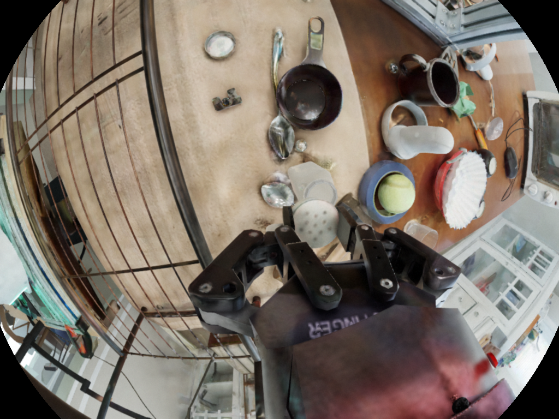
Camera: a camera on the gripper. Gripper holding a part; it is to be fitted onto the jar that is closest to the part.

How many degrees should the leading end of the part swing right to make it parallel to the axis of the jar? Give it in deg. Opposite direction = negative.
-3
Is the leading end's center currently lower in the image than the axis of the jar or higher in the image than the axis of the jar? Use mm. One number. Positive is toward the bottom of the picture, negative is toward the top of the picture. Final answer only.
+4.6
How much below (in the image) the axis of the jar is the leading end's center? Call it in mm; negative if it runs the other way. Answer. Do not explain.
+4.6
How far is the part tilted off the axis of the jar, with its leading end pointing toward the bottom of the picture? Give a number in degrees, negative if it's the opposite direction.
+12
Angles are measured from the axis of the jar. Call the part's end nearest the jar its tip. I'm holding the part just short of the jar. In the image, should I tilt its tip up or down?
Up
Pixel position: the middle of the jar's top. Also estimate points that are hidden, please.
(322, 197)
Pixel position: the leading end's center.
(311, 220)
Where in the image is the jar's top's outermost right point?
(337, 197)
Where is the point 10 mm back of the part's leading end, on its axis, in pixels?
(314, 223)
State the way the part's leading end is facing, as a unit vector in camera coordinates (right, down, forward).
[-0.04, -0.16, 0.99]
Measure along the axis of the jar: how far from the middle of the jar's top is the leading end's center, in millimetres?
Can't tell exactly from this far: about 39 to 63 mm. A closer look would help.
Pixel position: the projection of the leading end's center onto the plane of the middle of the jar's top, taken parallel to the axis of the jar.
(301, 202)
